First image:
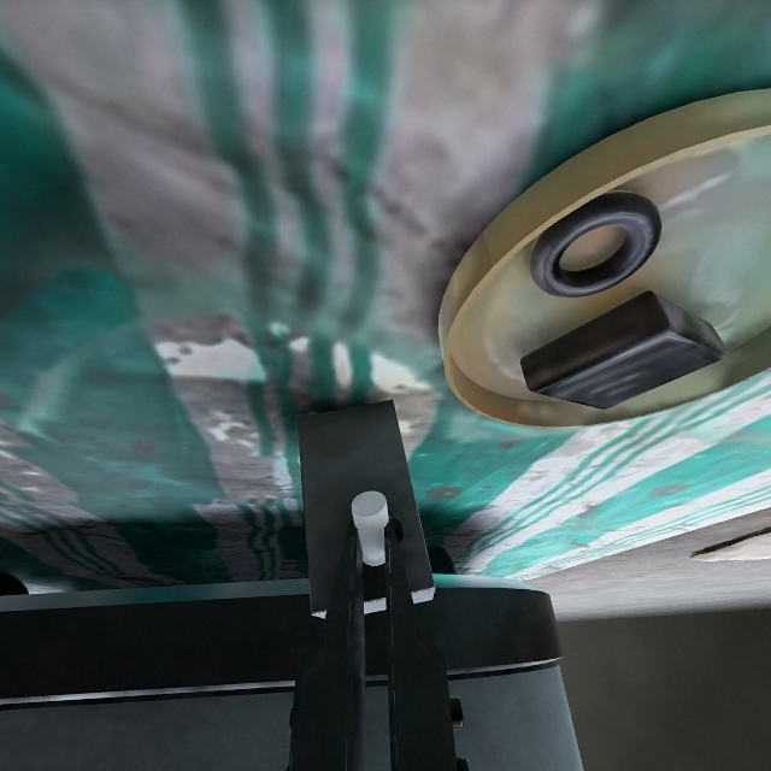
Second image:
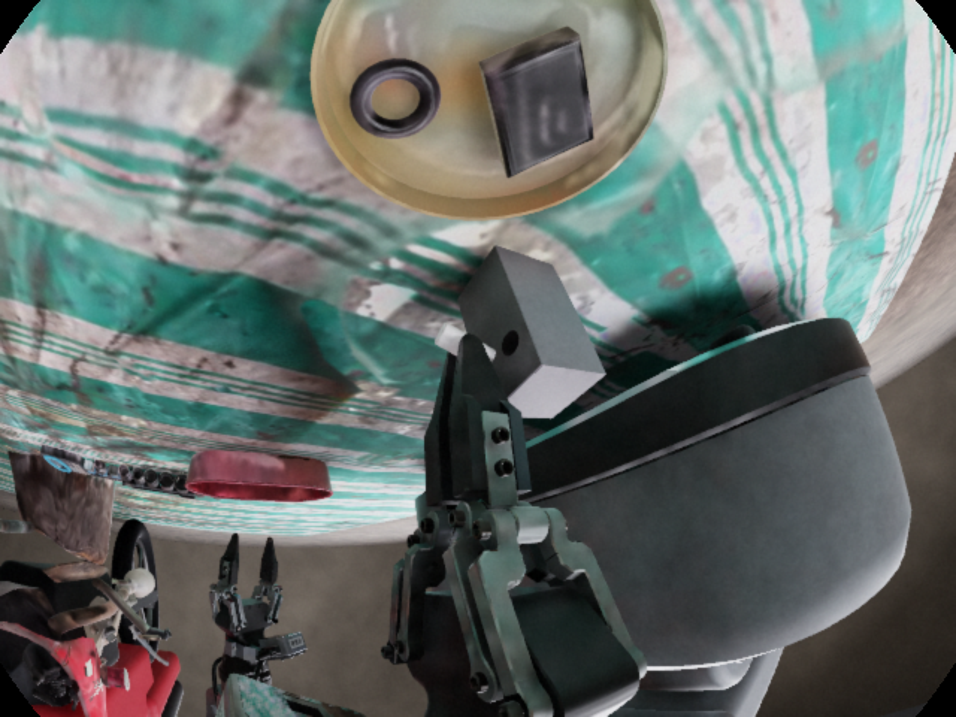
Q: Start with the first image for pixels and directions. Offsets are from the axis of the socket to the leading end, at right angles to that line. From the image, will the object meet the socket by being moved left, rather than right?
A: No
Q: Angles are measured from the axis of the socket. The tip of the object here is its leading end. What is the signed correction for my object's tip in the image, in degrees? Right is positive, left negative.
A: -4°
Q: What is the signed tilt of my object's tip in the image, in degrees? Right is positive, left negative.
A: 4°
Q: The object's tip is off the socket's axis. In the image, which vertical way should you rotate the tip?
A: Up
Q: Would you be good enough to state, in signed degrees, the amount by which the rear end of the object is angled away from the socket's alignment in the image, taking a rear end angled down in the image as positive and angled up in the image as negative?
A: -24°
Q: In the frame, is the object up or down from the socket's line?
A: It's down from the line in the frame.
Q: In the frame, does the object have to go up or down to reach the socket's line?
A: It has to go up in the frame.
